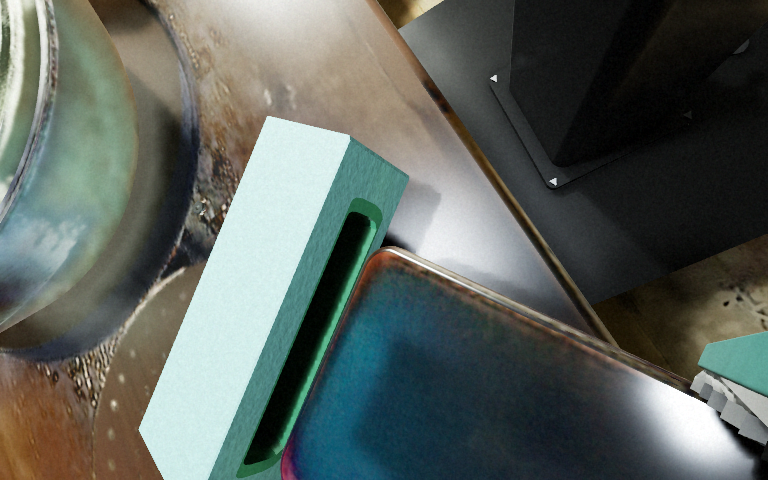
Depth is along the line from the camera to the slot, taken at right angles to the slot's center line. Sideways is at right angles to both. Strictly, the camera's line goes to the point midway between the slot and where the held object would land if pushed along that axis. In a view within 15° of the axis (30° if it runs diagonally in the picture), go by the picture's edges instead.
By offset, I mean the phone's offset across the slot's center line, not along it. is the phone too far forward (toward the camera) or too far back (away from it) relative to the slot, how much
too far back, 2.4 mm
